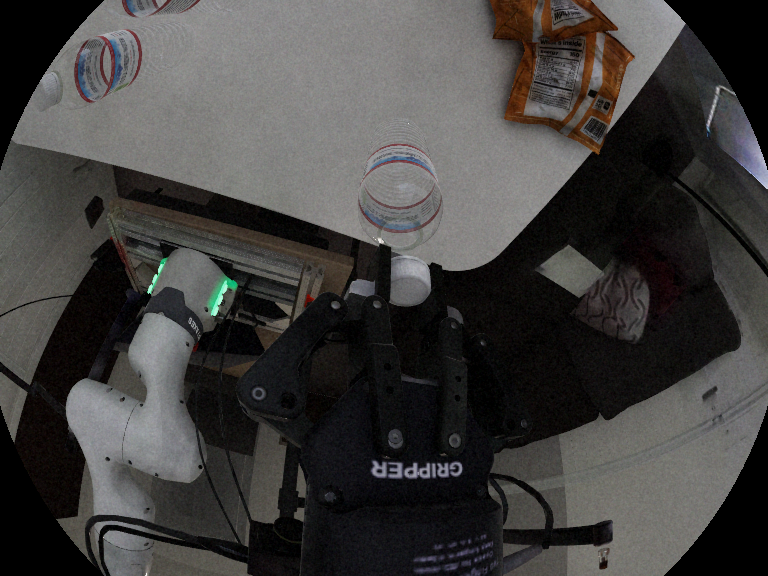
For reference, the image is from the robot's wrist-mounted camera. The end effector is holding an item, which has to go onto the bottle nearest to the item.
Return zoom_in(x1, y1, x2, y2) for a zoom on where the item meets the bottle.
zoom_in(330, 190, 450, 310)
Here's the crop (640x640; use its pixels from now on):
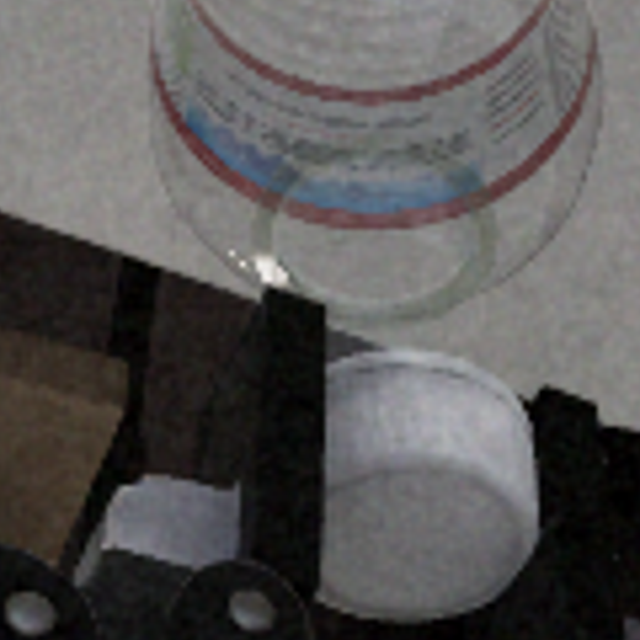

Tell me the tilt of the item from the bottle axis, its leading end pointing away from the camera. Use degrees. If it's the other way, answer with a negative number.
1

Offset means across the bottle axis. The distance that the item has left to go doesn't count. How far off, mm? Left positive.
-2.5 mm

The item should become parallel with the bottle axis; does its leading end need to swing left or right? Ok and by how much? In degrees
0 deg

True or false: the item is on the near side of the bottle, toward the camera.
False

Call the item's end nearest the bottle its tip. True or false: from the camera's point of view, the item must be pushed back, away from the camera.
False

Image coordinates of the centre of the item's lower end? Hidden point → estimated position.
(401, 443)

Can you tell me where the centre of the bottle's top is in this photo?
(375, 242)

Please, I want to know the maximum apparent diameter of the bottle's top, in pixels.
247

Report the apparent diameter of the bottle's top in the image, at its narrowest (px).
192

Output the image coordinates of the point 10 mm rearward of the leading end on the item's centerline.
(402, 511)

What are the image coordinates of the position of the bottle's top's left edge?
(250, 245)

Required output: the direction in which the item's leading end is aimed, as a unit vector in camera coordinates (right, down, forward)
[0.04, -0.75, 0.66]

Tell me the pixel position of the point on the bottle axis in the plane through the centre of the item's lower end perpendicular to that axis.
(377, 397)

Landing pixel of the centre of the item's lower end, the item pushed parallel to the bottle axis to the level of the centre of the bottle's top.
(397, 286)

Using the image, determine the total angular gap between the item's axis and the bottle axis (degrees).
1

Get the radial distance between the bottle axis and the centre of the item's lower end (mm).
7.5
